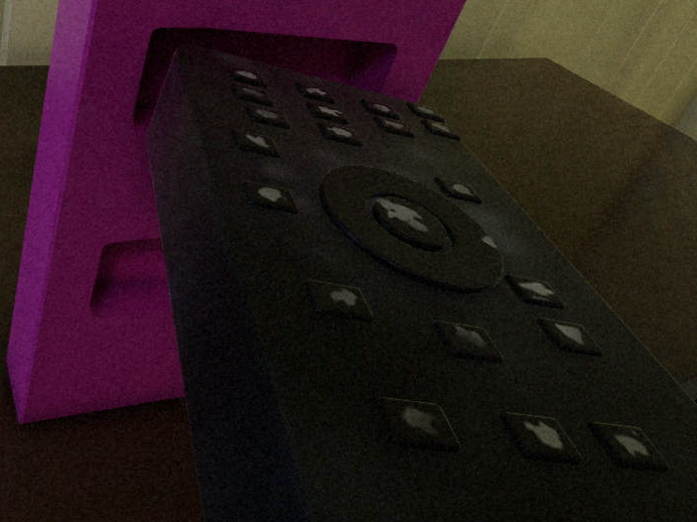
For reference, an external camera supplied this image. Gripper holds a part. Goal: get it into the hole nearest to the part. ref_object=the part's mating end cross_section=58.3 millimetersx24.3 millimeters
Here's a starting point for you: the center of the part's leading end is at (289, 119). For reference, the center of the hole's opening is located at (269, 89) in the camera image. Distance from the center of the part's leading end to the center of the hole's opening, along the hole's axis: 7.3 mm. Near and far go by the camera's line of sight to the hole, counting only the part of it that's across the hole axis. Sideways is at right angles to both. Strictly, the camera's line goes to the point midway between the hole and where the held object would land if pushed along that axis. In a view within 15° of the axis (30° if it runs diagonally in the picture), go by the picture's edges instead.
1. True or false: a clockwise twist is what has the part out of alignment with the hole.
True

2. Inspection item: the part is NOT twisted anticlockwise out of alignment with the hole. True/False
True

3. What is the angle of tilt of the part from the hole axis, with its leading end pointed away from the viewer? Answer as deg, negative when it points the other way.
12

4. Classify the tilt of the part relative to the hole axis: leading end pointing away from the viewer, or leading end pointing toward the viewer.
away

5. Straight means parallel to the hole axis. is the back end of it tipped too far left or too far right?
left

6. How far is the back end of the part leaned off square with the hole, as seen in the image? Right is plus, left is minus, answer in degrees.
-8°

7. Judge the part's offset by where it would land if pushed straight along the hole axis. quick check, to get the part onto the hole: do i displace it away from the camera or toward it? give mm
toward the camera, 3.4 mm
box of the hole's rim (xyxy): [127, 23, 401, 139]
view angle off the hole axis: 41°
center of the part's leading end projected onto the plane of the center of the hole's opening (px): (273, 102)
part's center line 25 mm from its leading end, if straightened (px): (353, 191)
